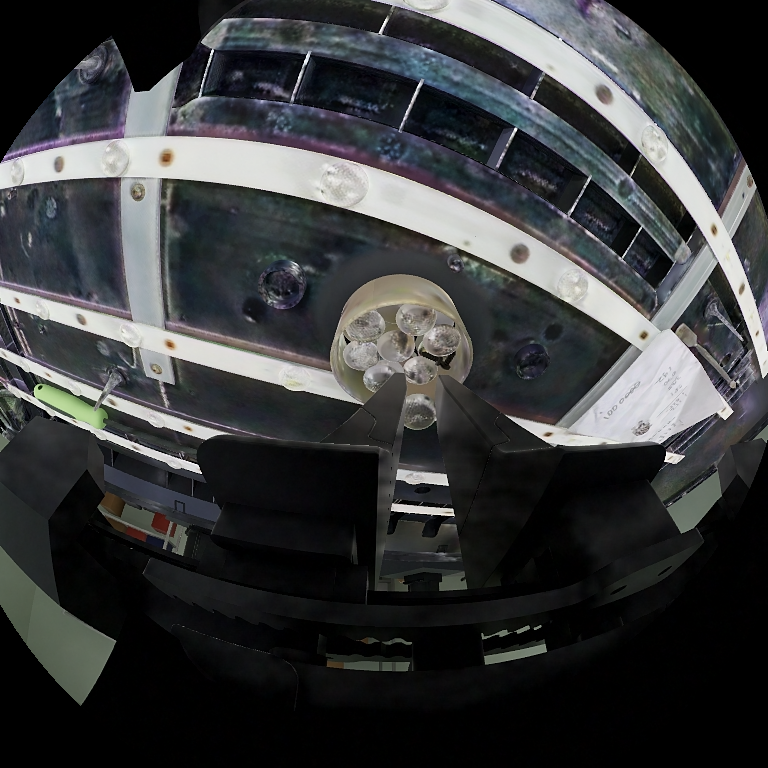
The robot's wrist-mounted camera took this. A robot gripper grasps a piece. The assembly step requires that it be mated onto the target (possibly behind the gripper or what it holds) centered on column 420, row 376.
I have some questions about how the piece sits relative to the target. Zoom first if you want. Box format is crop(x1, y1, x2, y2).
crop(350, 350, 450, 450)
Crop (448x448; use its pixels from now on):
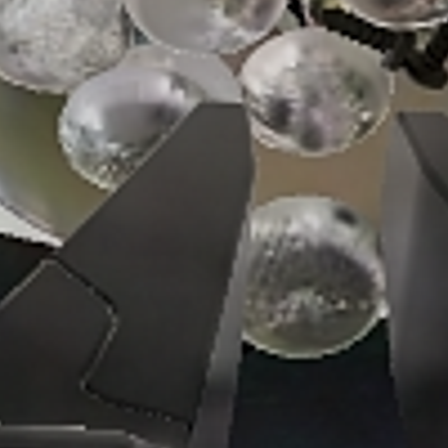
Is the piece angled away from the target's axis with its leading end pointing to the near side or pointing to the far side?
Far side
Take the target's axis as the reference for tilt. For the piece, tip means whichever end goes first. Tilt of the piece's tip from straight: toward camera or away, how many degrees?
Away, 20.0°
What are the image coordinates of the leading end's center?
[303, 272]
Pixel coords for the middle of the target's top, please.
[317, 116]
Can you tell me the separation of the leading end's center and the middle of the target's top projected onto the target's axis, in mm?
19.1
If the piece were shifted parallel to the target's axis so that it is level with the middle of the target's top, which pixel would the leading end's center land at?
[287, 122]
